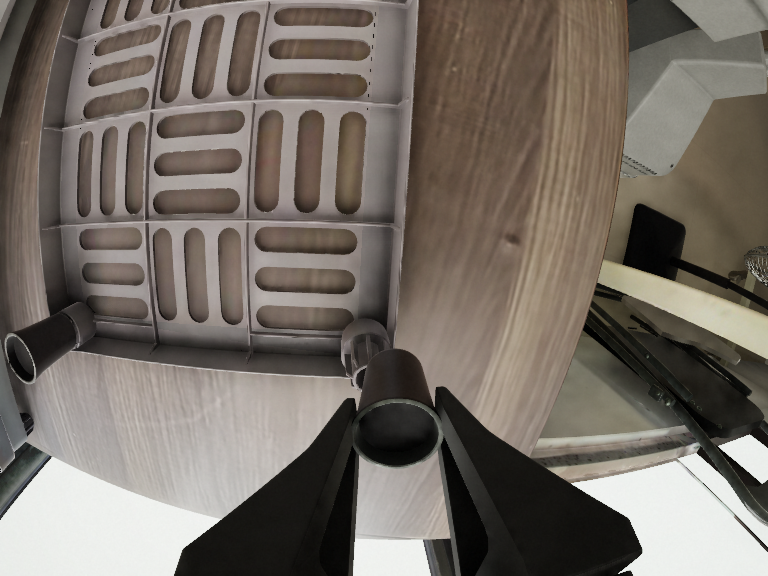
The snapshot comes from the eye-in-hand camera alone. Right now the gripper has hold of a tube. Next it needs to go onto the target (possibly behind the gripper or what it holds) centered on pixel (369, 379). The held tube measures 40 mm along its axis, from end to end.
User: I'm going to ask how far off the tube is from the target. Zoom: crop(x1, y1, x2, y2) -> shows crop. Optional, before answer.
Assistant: crop(330, 300, 500, 470)
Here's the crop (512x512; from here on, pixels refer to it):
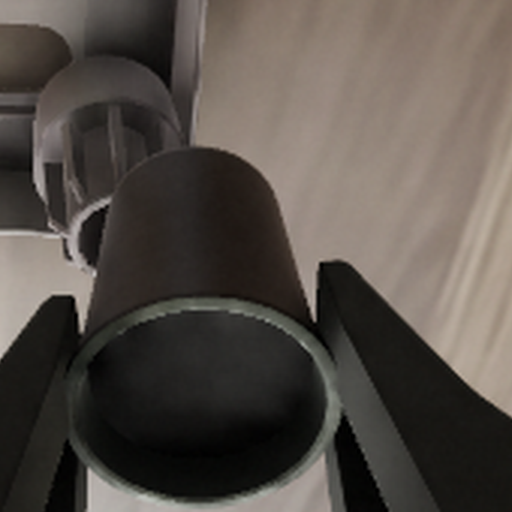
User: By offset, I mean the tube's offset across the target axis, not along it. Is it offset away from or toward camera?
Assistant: Toward
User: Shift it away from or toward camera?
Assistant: Away
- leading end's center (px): [193, 218]
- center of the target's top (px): [119, 239]
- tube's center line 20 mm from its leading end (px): [197, 302]
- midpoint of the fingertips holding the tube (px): [197, 320]
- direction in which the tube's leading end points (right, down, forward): [0.00, -0.26, 0.97]
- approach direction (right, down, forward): [-0.11, -0.26, 0.96]
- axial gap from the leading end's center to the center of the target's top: 3.9 mm
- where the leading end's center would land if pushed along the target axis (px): [189, 205]
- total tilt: 6 degrees
